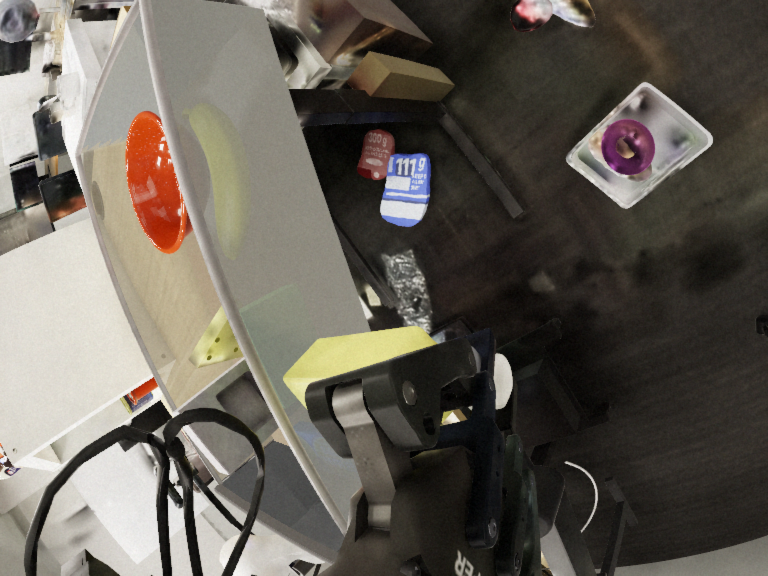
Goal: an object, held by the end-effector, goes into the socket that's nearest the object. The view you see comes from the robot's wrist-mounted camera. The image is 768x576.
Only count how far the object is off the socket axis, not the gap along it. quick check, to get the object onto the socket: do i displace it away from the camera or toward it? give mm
toward the camera, 7.6 mm
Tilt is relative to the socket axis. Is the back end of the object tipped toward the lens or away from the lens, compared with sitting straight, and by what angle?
Away from the lens, 2°
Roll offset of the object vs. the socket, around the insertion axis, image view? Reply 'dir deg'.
ccw 7
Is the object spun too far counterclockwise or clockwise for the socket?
Counterclockwise
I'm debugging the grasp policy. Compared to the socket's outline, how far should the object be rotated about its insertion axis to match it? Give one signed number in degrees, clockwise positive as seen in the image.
7°
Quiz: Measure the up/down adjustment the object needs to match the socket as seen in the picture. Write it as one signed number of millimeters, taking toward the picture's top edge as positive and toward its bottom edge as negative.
-2.2 mm
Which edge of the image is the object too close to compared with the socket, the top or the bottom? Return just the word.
top
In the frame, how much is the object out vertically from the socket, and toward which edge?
2.2 mm, toward the top edge
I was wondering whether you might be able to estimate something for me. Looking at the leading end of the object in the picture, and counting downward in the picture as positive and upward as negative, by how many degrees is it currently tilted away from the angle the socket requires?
-10°
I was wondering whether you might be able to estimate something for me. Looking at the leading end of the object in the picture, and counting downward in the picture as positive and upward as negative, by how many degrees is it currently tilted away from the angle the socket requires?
-10°
